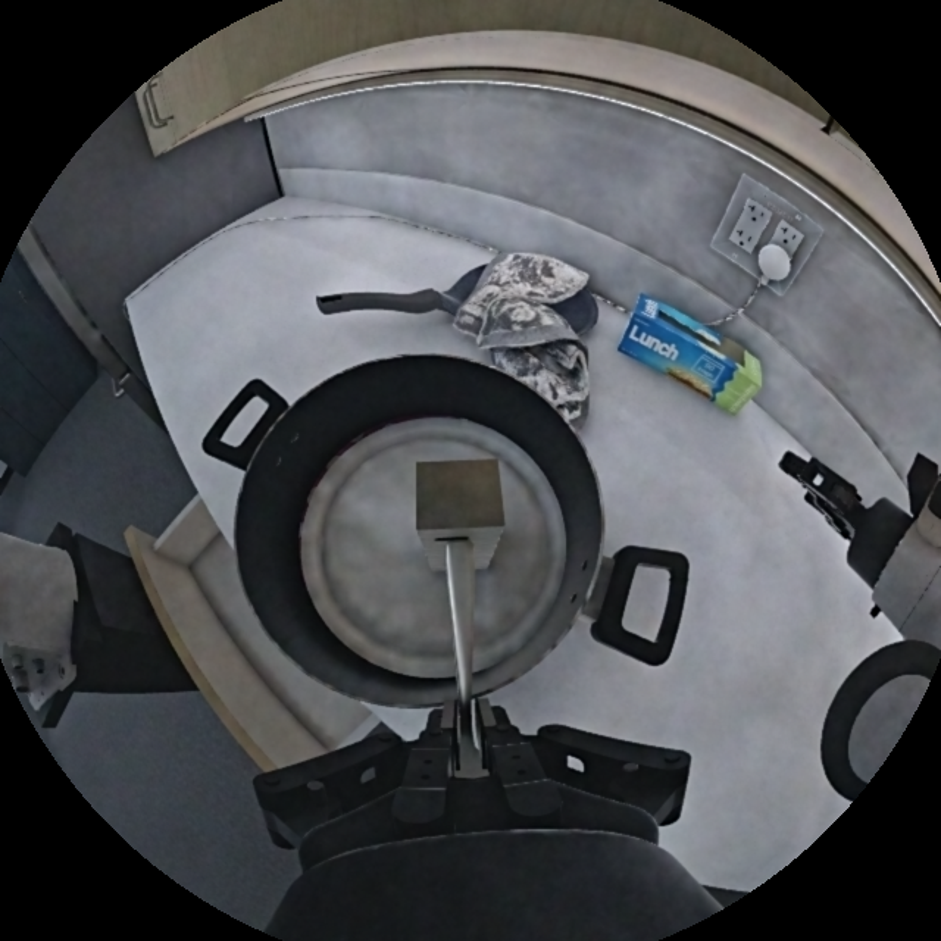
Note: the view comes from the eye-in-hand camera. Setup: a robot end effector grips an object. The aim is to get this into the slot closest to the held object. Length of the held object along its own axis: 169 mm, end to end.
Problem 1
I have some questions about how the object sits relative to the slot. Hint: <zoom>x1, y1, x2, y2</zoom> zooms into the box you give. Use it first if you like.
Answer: <zoom>380, 530, 530, 680</zoom>
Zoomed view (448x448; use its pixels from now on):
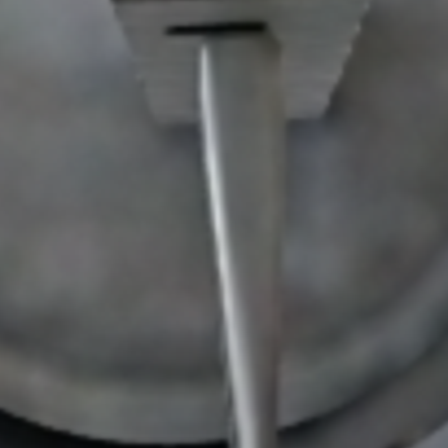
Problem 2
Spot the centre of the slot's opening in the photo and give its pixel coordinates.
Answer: (216, 28)
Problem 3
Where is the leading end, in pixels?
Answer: (239, 32)
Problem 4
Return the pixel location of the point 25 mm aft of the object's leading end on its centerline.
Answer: (244, 181)
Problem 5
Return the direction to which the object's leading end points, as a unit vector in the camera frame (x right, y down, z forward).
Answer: [-0.04, -0.94, 0.33]
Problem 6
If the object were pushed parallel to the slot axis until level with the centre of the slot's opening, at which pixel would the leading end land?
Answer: (238, 20)
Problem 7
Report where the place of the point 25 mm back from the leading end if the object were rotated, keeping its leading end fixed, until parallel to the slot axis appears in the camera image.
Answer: (247, 179)
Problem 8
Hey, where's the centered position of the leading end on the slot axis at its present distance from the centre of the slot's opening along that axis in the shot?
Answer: (217, 39)
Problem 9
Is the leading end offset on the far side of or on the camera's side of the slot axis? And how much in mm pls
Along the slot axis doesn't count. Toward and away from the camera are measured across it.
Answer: Unclear from this view: probably between 10.0 mm to the camera's side and 2.0 mm to the far side. A closer look or another angle would help.
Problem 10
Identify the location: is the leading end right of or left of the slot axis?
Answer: right
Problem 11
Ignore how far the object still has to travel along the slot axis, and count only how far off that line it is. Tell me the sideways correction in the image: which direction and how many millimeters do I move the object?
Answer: Left, 3.8 mm
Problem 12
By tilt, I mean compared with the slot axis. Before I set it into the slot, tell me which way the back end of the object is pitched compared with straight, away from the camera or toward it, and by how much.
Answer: Away from the camera by 8°
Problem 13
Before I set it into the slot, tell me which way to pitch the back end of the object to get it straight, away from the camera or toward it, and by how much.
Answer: Toward the camera by 8°
